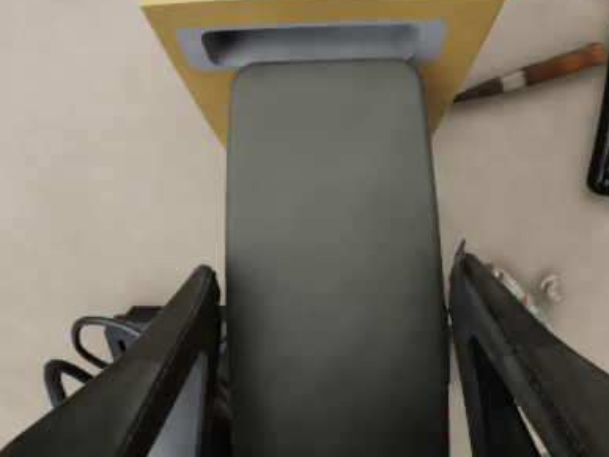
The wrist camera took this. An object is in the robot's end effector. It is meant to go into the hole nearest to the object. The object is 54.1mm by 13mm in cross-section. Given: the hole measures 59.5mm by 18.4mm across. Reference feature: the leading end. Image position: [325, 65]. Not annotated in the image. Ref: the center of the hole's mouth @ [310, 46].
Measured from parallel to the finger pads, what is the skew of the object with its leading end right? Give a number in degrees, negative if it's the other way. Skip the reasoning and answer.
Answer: -1

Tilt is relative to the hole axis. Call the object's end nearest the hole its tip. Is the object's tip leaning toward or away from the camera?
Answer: It's leaning toward the camera.

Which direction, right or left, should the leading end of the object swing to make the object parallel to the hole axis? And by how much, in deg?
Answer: 0°

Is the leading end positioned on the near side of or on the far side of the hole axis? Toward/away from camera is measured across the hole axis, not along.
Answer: Far side

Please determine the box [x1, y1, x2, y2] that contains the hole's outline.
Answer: [197, 23, 423, 67]

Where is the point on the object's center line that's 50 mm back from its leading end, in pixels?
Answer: [332, 244]

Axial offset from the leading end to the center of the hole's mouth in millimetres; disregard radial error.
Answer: 1.9 mm

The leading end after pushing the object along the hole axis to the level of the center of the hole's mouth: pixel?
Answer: [325, 60]

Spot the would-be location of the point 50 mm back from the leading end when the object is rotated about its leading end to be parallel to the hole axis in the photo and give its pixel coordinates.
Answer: [332, 242]
